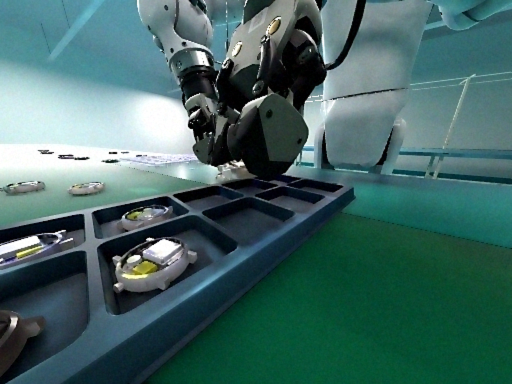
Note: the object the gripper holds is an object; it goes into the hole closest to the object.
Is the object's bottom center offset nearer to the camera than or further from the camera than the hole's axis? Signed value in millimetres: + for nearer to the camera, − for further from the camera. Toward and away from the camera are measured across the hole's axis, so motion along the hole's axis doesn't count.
-10
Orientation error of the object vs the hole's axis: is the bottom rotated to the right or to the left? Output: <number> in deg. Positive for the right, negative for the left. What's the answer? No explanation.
7
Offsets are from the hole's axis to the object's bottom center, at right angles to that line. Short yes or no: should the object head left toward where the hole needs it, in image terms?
No
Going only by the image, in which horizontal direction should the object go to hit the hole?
Rightward
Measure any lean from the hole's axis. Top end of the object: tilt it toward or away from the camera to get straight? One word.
away
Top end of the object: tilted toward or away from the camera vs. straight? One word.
toward
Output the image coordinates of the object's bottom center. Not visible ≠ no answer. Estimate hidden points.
(244, 173)
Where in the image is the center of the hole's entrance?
(248, 212)
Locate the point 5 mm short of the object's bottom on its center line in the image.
(244, 167)
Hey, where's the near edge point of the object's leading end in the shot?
(244, 179)
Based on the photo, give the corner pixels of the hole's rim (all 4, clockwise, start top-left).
(199, 212), (249, 196), (297, 213), (247, 241)
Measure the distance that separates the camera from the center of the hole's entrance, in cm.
14.6 cm
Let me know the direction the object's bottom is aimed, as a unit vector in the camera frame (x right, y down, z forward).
[0.10, 0.92, 0.39]
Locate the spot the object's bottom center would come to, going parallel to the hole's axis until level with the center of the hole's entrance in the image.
(245, 208)
